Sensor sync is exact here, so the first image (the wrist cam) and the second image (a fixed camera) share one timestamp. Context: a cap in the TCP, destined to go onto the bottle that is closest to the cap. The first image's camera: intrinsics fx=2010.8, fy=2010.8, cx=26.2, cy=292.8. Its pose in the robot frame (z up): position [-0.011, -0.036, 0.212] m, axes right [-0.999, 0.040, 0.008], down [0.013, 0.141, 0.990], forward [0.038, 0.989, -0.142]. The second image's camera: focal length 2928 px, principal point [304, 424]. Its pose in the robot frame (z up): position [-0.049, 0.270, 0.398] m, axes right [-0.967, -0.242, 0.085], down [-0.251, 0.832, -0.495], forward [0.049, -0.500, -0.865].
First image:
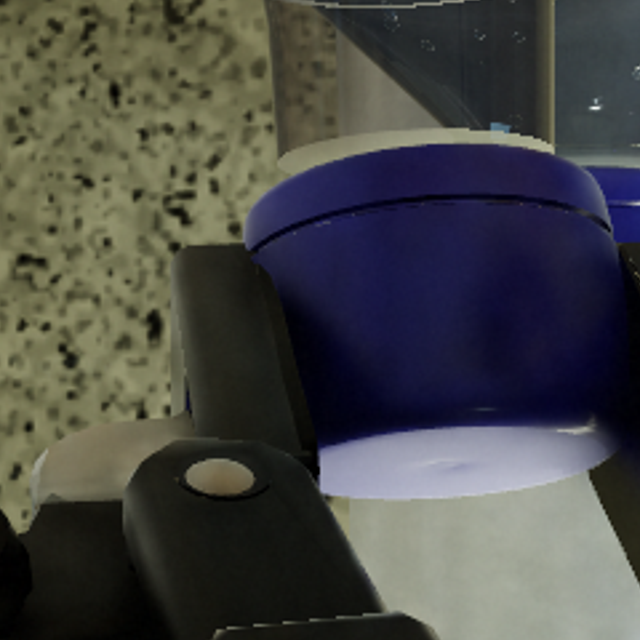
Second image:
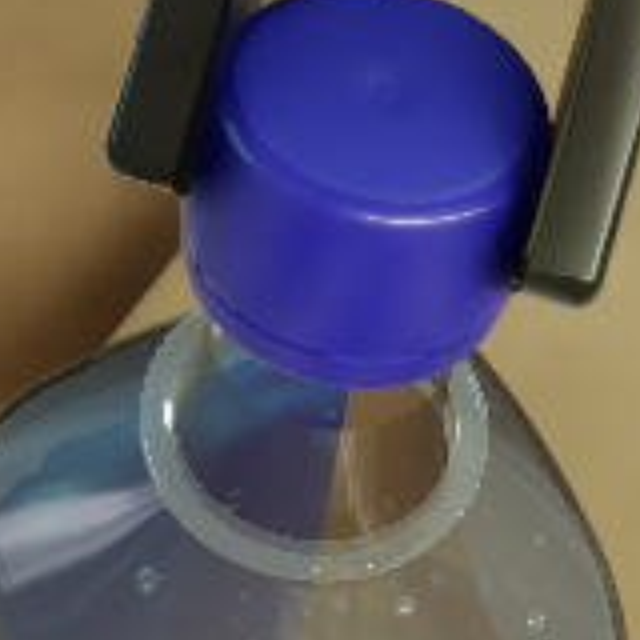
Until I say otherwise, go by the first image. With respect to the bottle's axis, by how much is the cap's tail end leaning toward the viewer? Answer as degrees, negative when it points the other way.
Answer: +9
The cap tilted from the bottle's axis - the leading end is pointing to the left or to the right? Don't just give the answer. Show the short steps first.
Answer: Leading end at [419, 206]
20 mm back along its center line: [440, 443]
If it were straight, that would be at [428, 449]
The difference has a component of 12.5 px to the right
At about 12.72 px/mm, that's 12.5 / 12.72 = 1.0 mm
Its tail end leans asin(1.0 / 20) = 3° that way, so its leading end points to the left
So: left
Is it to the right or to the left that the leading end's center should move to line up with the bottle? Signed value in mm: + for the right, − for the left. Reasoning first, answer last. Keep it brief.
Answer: Leading end at [419, 206], bottle at [414, 160]
Gap along the axis ≈ 4.5 mm
Pushed straight on, it lands at [417, 153]
Its miss has a component of 3.9 px to the right
Scale that way ≈ 12.22 px/mm
Offset = 3.9 / 12.22 = 0.3 mm
So: -0.3
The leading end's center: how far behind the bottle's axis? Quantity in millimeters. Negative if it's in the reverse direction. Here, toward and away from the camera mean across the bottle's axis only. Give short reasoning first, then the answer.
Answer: The first image: leading end at [419, 206], bottle at [414, 160]
The second image: leading end at [344, 266], bottle at [333, 319]
Let g be the gap along the axis, d the offset away from the first image's camera, and s the offset to the right in the first image
s ≈ 0.3 mm
In the first image it looks 3.9 mm out along the axis: 0.98 g + 0.2 d = 3.9
In the second image it looks 4.7 mm out along the axis: 0.53 g - 0.84 d + 0.06 s = 4.7
Solving: g = 4.5 mm, d = -2.7 mm
So: -2.7
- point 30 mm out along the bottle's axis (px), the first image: [426, 518]
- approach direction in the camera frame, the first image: [-0.01, -0.99, 0.14]
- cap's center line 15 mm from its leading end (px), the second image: [372, 148]
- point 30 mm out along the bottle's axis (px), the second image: [368, 122]
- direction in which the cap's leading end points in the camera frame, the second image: [-0.15, 0.62, 0.77]
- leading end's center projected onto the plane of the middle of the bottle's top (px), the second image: [339, 293]
